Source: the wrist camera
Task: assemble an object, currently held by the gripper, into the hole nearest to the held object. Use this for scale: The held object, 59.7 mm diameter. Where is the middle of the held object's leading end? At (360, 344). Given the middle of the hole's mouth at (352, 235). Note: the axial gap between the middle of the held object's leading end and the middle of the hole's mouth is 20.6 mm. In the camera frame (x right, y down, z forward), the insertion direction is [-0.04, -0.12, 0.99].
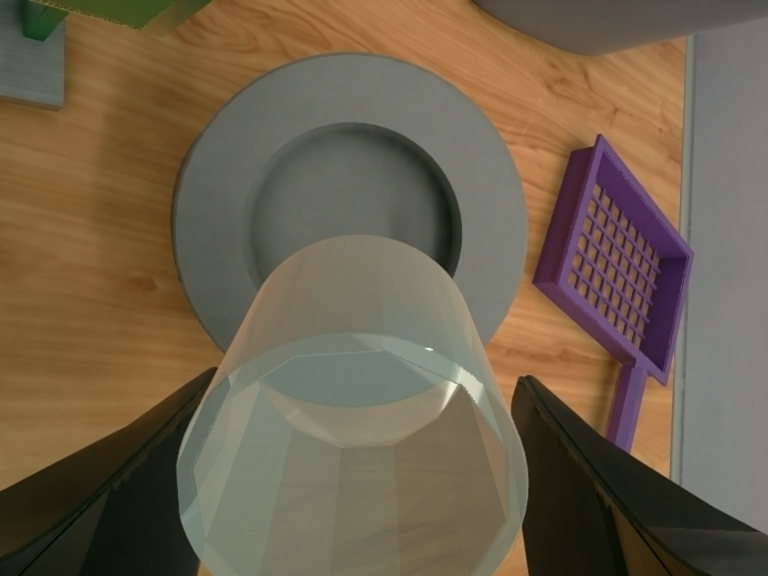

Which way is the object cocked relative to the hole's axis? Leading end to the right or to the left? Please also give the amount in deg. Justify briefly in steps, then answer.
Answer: Leading end at (360, 344)
50 mm back along its center line: (355, 446)
If it were straight, that would be at (360, 397)
The difference has a component of 5.6 px to the left
At about 5.25 px/mm, that's 5.6 / 5.25 = 1.1 mm
Its tail end leans asin(1.1 / 50) = 1° that way, so its leading end points to the right
So: Right, 1 degree
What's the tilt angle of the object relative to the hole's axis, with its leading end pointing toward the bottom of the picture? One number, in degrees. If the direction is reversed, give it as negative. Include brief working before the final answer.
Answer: Leading end at (360, 344)
50 mm back along its center line: (355, 446)
If it were straight, that would be at (360, 397)
The difference has a component of 50.3 px toward the bottom of the picture
At about 5.08 px/mm, that's 50.3 / 5.08 = 9.9 mm
Its tail end leans asin(9.9 / 50) = 11° that way, so its leading end points toward the top of the picture
So: -11
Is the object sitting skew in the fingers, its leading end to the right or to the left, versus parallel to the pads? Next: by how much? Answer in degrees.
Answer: 0 degrees
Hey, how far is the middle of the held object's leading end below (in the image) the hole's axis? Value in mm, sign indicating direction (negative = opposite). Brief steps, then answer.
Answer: Leading end at (360, 344), hole at (352, 235)
Gap along the axis ≈ 20.6 mm
Pushed straight in, it lands at (360, 330)
Its miss has a component of 95.2 px toward the bottom of the picture
Scale that way ≈ 3.39 px/mm
Offset = 95.2 / 3.39 = 28.1 mm
So: 28.1
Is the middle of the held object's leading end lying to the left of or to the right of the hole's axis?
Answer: Right
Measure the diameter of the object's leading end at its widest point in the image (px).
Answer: 226 px
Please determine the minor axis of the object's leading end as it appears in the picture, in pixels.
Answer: 208 px
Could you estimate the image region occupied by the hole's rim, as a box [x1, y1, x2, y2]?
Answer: [241, 122, 462, 343]
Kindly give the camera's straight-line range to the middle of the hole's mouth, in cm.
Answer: 19.2 cm
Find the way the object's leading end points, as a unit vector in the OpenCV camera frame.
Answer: [-0.02, -0.31, 0.95]
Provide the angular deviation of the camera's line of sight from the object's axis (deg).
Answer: 23 degrees
